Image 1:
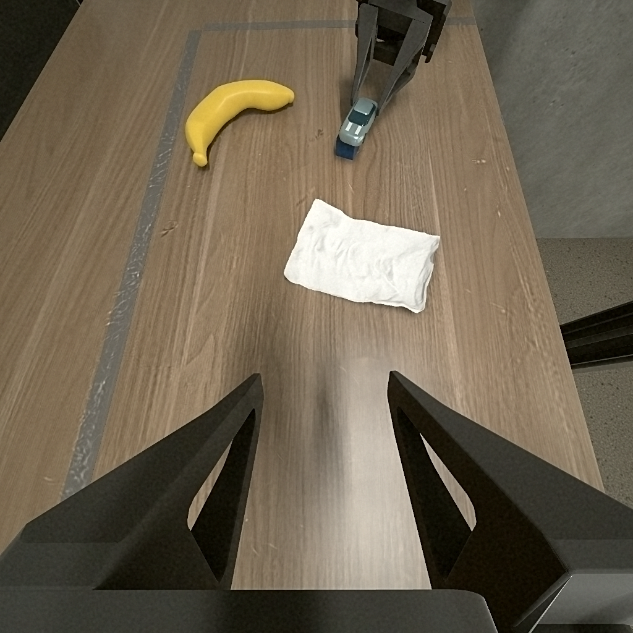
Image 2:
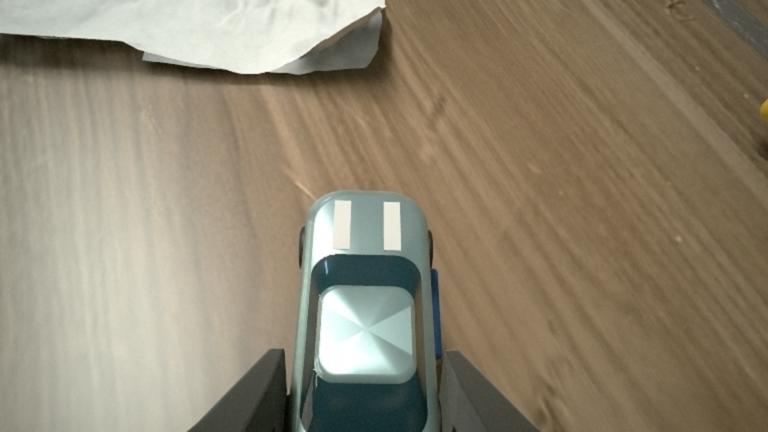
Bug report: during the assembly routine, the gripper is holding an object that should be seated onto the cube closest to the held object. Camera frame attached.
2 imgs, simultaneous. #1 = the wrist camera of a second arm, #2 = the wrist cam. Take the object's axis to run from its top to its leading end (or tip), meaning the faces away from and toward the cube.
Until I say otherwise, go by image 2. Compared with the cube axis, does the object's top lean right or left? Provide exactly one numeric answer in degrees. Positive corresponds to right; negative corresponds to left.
-6
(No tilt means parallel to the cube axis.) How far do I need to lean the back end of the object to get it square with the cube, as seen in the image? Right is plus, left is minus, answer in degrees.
6°
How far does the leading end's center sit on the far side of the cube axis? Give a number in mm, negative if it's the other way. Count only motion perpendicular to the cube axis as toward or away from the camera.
-12.3
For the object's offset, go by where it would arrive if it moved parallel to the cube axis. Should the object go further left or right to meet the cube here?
right
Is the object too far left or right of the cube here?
left
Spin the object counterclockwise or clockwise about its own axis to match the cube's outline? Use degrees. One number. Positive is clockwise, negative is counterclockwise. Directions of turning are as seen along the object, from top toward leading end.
0
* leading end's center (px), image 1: (358,126)
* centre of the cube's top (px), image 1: (349,133)
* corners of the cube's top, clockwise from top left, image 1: (343,124), (362,129), (355,143), (335,137)
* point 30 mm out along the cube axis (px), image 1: (351,108)
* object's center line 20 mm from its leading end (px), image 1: (361,110)
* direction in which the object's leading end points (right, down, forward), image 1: [-0.06, 0.28, 0.96]
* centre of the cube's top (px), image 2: (392,306)
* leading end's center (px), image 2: (364,338)
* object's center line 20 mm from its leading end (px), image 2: (366,299)
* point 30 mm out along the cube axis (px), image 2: (416,244)
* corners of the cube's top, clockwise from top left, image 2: (343,258), (439,266), (445,358), (339,352)
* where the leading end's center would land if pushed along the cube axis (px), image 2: (362,344)
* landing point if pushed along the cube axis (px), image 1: (357,129)
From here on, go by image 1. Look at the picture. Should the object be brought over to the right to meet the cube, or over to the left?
left
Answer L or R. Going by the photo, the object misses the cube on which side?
R
